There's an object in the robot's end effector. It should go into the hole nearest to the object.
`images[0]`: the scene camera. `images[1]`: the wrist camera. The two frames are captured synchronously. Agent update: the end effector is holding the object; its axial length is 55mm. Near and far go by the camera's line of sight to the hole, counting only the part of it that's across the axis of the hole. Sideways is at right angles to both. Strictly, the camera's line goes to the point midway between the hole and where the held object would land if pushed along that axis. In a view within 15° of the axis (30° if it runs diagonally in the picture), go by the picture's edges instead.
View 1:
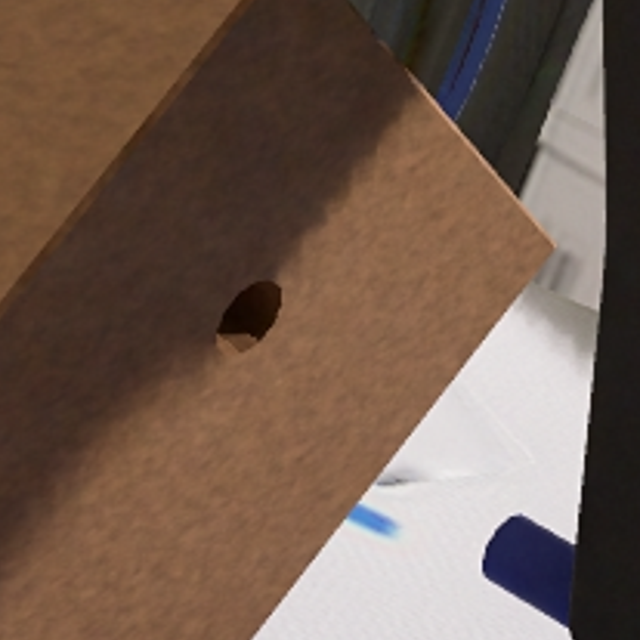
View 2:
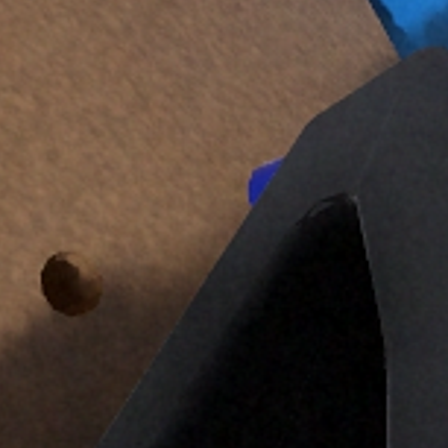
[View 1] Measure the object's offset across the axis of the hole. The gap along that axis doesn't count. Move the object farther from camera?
Yes
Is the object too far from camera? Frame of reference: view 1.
No
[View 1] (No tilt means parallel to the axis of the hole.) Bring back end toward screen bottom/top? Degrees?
Toward screen bottom, 7°
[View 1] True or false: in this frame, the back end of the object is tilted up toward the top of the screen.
True
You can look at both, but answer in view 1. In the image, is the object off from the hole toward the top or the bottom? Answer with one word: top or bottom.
bottom
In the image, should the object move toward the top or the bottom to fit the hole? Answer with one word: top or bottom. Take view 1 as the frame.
top
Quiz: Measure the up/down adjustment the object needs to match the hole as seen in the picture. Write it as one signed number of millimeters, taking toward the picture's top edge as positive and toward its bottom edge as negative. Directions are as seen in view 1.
+1.9 mm
